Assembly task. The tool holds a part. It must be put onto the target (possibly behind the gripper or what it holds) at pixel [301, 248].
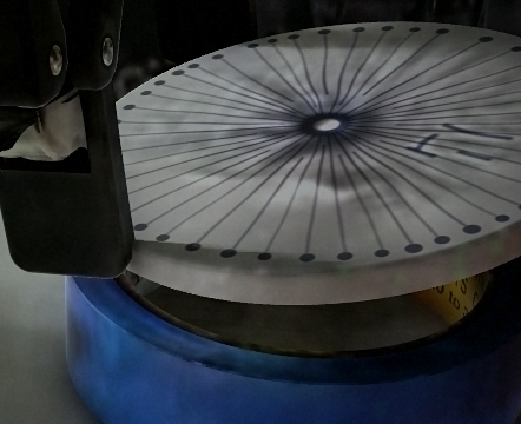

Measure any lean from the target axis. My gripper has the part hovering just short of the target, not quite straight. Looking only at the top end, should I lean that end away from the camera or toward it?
Away from the camera.
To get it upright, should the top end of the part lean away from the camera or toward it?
away
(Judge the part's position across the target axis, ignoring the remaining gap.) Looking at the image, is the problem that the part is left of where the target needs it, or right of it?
It's right of it.
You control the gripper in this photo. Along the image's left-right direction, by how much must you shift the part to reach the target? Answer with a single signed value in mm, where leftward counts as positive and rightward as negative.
+5 mm
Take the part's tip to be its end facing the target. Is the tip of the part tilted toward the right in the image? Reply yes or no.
yes
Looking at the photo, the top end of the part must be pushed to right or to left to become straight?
right
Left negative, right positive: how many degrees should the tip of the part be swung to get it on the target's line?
-10°
